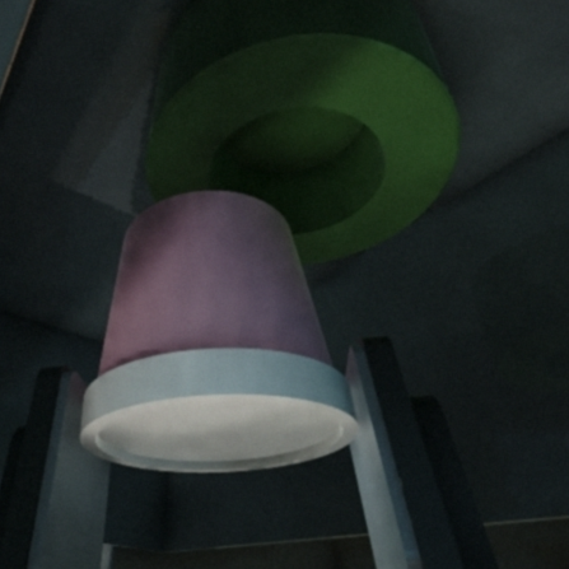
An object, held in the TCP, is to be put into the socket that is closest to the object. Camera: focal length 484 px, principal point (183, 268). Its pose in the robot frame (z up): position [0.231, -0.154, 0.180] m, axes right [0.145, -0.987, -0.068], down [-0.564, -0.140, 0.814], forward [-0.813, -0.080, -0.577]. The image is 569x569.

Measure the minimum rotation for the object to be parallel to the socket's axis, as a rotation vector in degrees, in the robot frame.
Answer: [-5, 0, 0]
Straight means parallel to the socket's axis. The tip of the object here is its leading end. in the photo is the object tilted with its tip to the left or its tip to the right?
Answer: left
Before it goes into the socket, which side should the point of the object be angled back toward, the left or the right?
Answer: It should be angled back toward the right.
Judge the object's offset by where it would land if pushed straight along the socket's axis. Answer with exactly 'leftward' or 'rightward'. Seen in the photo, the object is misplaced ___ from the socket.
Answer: leftward
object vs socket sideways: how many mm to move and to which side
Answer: 24 mm, right
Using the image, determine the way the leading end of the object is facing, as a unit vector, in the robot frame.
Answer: [0.00, 0.09, -1.00]
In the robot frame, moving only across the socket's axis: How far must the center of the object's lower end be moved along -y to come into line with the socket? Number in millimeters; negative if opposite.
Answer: +24
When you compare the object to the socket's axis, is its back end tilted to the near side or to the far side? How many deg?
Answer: 1.4° to the far side
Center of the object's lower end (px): (207, 248)
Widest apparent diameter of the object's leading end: 169 px
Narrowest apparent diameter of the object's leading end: 102 px
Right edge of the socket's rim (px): (383, 175)
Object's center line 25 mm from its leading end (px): (211, 333)
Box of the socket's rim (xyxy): [208, 107, 385, 234]
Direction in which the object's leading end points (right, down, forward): [-0.02, -0.82, 0.57]
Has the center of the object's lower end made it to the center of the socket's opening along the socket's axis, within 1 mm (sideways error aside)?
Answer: No
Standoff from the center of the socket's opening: 27 mm
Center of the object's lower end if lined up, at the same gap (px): (300, 252)
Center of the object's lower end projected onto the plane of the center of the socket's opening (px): (210, 177)
